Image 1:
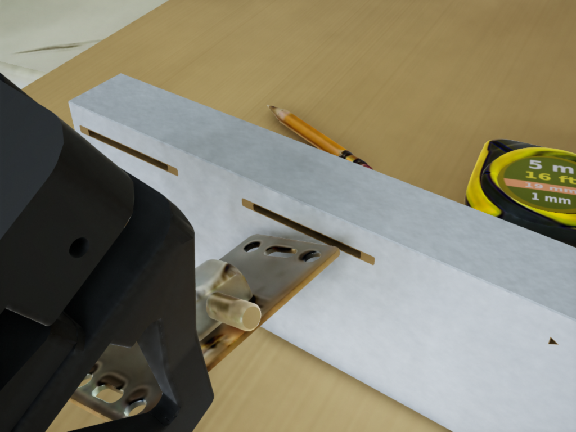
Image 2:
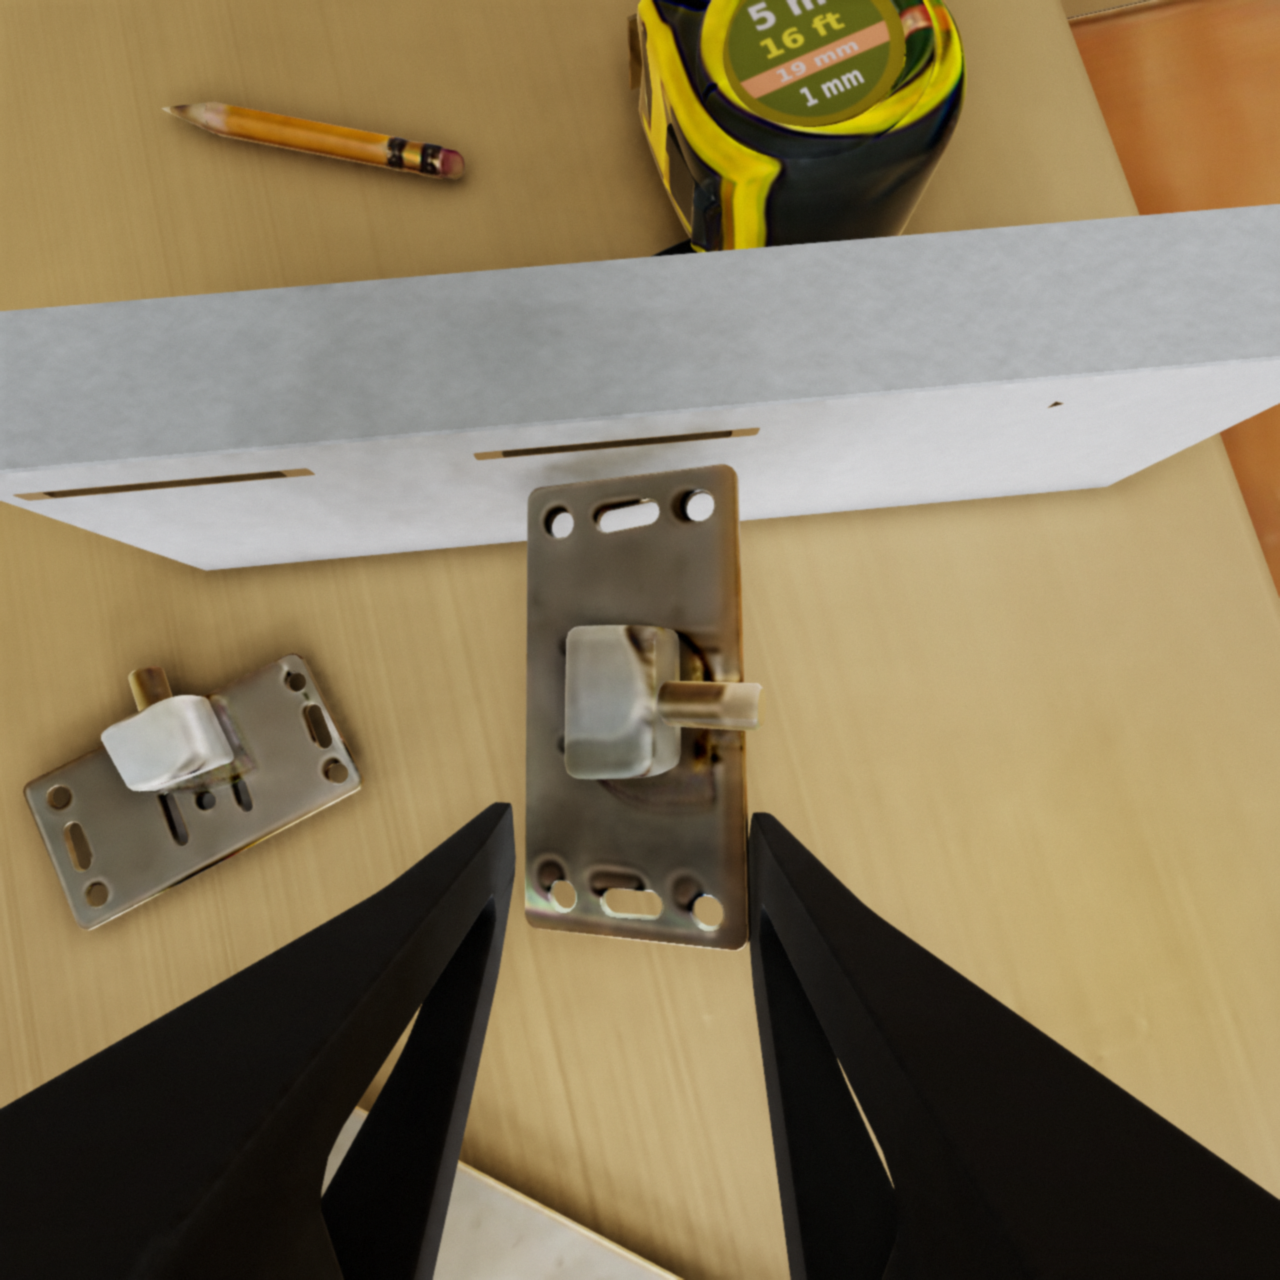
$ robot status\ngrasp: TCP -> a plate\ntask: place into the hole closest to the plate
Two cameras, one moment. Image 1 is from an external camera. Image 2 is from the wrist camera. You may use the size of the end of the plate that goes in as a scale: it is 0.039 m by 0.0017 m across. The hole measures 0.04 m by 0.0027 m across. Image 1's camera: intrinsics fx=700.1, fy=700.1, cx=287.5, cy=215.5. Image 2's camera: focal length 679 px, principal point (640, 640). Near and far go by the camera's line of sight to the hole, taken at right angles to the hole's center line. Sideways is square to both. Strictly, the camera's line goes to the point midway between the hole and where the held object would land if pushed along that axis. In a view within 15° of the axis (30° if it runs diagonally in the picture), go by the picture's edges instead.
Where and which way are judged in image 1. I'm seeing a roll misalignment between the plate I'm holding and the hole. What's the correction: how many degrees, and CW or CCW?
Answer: 23° CW

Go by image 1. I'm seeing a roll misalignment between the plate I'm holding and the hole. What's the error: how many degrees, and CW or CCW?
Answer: 23° CCW

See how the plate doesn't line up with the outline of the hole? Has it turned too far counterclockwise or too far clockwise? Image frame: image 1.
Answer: counterclockwise

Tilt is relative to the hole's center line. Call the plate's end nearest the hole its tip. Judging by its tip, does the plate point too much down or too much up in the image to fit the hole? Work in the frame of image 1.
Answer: down

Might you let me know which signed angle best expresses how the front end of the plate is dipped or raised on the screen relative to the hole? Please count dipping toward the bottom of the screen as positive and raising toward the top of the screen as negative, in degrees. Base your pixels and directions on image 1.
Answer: +3°

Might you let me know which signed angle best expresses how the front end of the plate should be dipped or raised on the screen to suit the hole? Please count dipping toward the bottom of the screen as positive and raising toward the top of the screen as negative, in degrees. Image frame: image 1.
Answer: -3°

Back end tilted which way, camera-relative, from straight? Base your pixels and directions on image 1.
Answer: Away from the camera.

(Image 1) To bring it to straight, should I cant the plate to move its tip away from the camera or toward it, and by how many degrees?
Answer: Tip away from the camera, 4°

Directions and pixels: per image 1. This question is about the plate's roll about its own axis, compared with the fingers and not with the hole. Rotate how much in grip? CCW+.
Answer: -22°

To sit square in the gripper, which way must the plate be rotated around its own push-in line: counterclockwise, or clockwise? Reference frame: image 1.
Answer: It must be rotated clockwise, by 22 degrees.

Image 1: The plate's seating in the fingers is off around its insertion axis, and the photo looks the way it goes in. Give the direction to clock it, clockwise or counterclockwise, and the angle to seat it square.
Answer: clockwise, 22°

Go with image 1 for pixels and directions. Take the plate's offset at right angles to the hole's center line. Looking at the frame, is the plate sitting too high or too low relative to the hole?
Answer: Too low

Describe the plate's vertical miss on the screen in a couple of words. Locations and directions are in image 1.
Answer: Too far down
